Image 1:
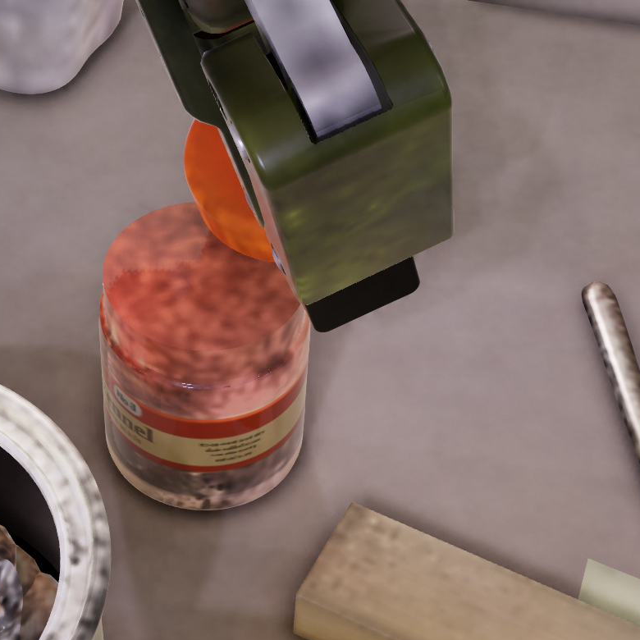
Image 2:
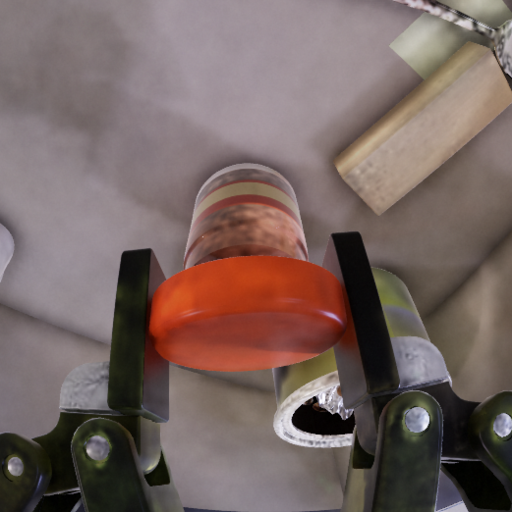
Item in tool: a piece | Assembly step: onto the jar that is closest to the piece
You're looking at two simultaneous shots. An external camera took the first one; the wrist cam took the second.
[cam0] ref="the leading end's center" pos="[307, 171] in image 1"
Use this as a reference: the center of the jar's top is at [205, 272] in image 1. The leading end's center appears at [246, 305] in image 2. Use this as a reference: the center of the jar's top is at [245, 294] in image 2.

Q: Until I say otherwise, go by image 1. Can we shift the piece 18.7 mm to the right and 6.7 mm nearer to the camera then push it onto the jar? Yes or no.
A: No. That move goes the wrong way. Tilt the piece's tail end 15.4 degrees to the right and 6.9 degrees further from the camera, pivoting on its leading end. Shift the piece 18.7 mm to the left and 6.7 mm nearer to the camera. Then guide it straight on.
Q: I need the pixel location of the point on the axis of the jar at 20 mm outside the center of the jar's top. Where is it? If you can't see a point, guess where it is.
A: [206, 200]
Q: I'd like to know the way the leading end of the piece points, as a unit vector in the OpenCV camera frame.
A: [0.23, 0.52, 0.82]
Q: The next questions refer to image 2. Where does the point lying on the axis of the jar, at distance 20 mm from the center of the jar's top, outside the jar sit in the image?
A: [248, 347]
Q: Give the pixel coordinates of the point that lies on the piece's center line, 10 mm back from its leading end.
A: [249, 346]
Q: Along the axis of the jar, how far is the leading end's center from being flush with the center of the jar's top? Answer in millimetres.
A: 22.1 mm
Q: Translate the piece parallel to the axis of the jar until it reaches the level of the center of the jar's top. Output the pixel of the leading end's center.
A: [243, 244]
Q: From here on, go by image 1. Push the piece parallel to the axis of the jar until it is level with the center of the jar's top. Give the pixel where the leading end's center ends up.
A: [301, 252]
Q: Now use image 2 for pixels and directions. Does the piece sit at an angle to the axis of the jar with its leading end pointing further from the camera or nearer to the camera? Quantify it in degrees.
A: Nearer, 16.8 degrees
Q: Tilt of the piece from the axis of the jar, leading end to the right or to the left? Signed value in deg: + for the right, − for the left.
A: -1.1
